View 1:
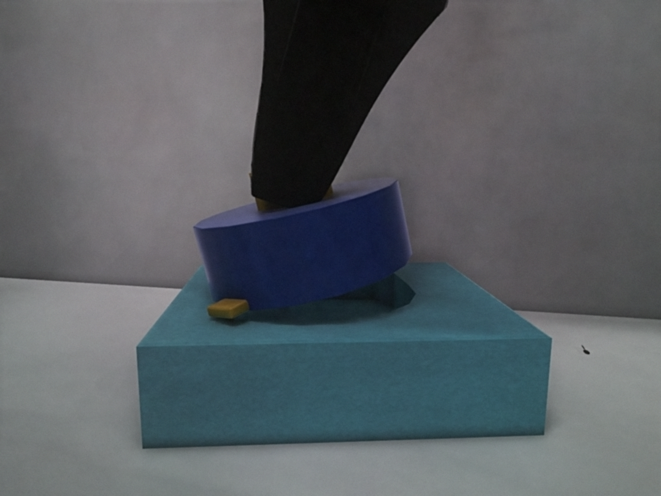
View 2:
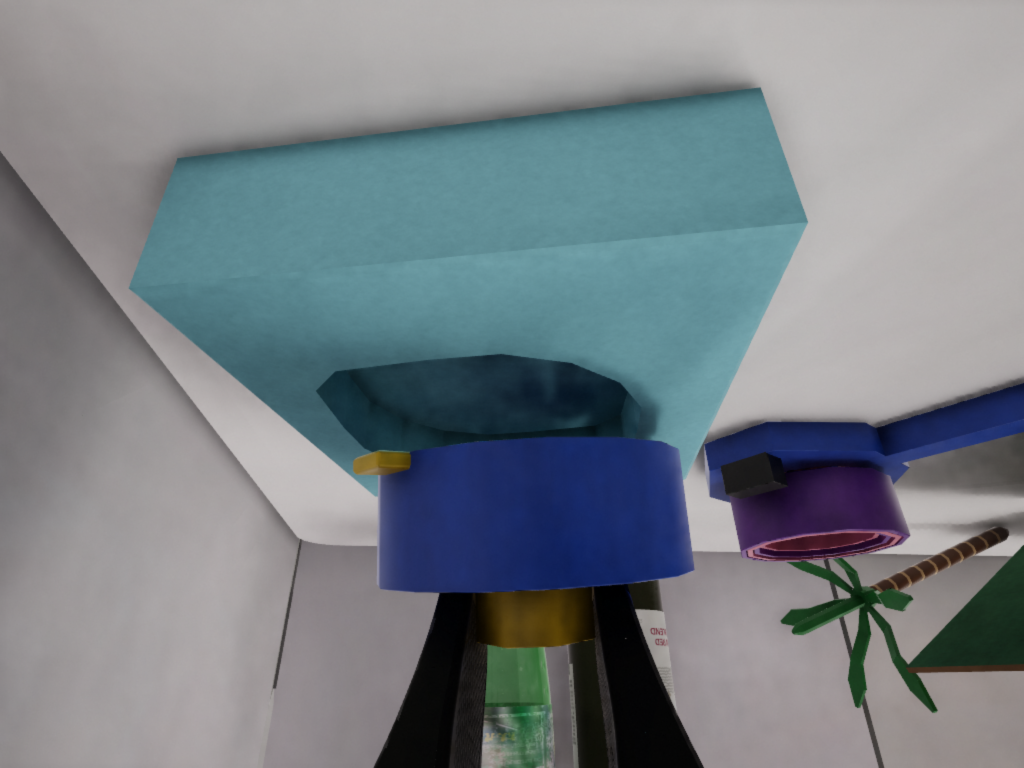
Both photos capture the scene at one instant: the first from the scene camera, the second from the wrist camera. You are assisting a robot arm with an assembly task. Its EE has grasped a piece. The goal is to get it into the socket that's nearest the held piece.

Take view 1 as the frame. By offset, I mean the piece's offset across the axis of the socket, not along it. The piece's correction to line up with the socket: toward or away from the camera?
Away
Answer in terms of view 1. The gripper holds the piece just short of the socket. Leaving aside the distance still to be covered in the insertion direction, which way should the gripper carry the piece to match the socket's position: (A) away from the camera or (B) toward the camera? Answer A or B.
A
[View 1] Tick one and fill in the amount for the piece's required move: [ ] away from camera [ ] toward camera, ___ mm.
Away from camera, 8.2 mm
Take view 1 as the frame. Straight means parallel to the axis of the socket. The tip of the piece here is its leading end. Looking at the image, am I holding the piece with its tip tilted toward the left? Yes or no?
No
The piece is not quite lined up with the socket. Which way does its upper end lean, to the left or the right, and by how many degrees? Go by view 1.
To the left, 12.8°
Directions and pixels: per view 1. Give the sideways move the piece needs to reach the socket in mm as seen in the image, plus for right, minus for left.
+1.7 mm
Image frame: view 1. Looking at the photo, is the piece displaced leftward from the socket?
Yes
